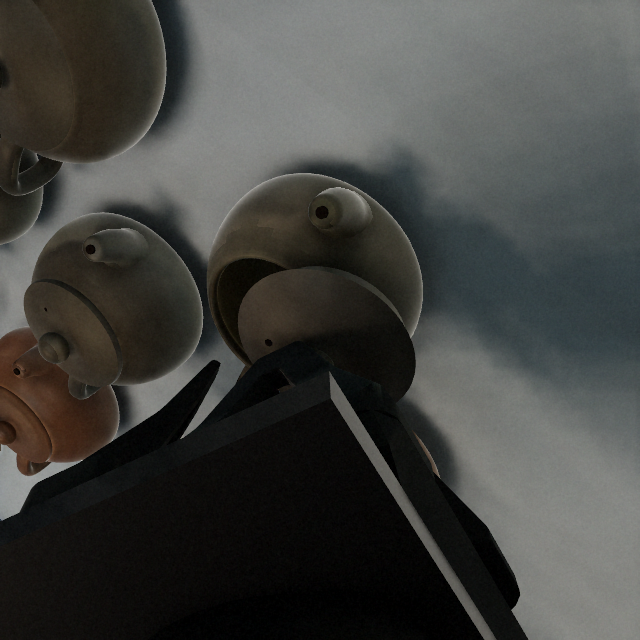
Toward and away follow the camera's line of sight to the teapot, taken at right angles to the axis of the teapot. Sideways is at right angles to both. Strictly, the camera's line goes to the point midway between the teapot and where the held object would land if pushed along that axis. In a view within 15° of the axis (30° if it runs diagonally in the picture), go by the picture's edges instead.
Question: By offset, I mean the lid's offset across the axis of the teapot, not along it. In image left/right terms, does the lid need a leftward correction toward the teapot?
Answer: Yes

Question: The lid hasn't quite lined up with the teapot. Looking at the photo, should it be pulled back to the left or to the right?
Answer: It should be pulled back to the left.

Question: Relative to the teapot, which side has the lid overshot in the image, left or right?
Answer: Right

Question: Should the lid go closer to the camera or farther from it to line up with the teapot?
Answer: Farther

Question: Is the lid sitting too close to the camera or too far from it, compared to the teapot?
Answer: Too close

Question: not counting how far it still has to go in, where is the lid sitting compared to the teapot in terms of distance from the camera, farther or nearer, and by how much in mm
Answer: nearer, 24 mm

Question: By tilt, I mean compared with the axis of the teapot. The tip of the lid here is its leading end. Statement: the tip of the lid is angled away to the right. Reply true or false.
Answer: false
